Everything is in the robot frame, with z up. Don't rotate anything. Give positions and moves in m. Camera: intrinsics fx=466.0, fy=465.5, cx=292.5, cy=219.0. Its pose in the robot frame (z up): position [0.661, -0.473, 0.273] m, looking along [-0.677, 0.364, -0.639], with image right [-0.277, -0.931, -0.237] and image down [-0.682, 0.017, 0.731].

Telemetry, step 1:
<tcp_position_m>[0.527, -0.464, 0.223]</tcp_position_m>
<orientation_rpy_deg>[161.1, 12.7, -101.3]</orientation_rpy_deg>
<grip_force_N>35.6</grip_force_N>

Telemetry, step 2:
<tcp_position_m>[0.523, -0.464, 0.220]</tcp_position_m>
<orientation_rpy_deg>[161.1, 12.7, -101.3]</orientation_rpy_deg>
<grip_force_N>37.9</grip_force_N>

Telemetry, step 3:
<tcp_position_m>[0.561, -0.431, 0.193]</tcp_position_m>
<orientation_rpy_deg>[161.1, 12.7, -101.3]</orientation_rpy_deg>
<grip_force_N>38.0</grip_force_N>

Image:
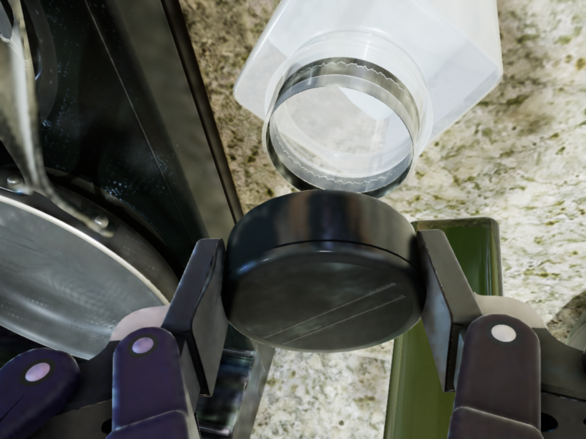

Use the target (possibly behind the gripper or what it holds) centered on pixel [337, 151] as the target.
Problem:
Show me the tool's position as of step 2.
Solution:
[0.523, -0.464, 0.220]

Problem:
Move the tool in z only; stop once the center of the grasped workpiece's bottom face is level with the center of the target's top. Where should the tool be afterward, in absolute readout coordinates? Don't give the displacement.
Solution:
[0.561, -0.431, 0.164]
